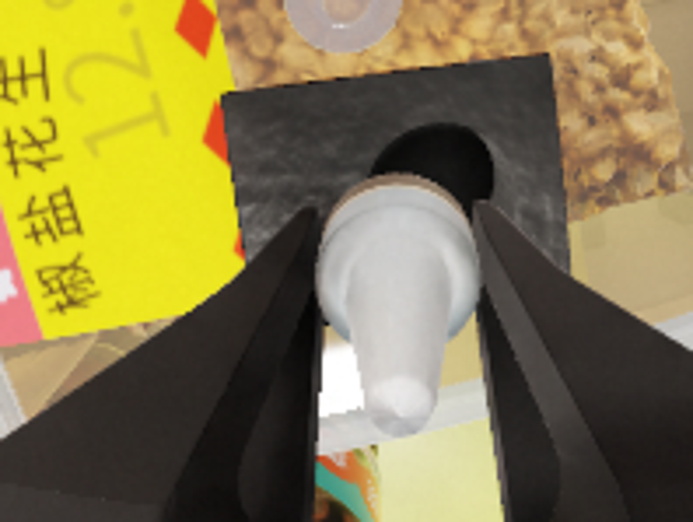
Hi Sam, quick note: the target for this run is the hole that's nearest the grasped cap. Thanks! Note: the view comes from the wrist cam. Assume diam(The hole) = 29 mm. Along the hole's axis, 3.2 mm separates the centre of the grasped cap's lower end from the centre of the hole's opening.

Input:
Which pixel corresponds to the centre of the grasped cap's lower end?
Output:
(397, 245)
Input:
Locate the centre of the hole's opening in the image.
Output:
(441, 199)
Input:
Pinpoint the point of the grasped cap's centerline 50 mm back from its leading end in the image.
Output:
(401, 377)
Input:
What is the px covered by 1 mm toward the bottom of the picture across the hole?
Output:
5.2
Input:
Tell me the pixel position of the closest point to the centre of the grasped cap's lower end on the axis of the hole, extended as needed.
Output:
(442, 202)
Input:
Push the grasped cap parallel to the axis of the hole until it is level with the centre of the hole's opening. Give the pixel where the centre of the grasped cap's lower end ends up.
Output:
(397, 241)
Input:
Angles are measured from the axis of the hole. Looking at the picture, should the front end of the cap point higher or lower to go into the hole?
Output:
lower
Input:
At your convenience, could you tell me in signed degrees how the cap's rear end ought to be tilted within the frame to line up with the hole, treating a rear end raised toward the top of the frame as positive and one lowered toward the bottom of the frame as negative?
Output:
+4°
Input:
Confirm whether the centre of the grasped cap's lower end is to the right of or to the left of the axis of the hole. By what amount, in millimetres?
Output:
left, 8 mm
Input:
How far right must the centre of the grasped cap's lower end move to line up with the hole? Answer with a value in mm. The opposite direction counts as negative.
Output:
8
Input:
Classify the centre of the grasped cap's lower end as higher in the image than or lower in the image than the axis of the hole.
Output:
lower
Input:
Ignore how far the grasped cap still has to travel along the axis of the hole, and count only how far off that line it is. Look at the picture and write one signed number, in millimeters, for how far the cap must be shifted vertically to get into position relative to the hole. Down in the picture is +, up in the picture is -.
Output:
-8 mm
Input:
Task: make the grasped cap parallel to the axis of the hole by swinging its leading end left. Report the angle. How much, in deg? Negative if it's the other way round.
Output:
0
